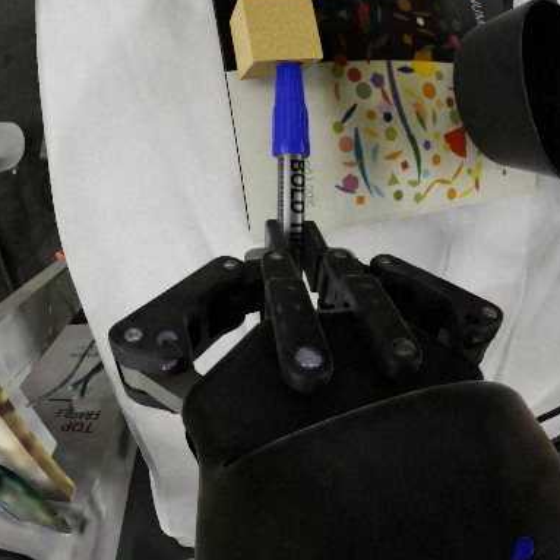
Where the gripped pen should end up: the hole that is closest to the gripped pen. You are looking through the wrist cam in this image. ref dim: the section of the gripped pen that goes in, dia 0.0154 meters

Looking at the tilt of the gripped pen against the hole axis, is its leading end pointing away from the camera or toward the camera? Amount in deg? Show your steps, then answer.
If it were straight, the gripped pen would be seen about 77° from end-on
It's seen about 64° from end-on
Its tail end leans 77 - 64 = 13° toward the camera, so its leading end points away from the camera
=> 13 degrees away

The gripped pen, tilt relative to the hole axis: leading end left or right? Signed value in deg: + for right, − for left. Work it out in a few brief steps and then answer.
Leading end at [288, 66]
50 mm back along its center line: [291, 156]
If it were straight, that would be at [301, 156]
The difference has a component of 10.3 px left
At about 1.9 px/mm, that's 10.3 / 1.9 = 5.4 mm
Its tail end leans asin(5.4 / 50) = 6° that way, so its leading end points right
=> 6

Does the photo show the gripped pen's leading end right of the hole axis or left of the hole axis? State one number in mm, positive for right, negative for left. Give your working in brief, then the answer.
Leading end at [288, 66], hole at [288, 65]
Gap along the axis ≈ 1.6 mm
Pushed straight in, it lands at [288, 63]
Its miss has a component of 0.4 px left
Scale that way ≈ 1.82 px/mm
Offset = 0.4 / 1.82 = 0.2 mm
=> -0.2
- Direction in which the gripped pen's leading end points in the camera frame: [0.01, -1.00, -0.02]
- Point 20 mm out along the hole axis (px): [294, 99]
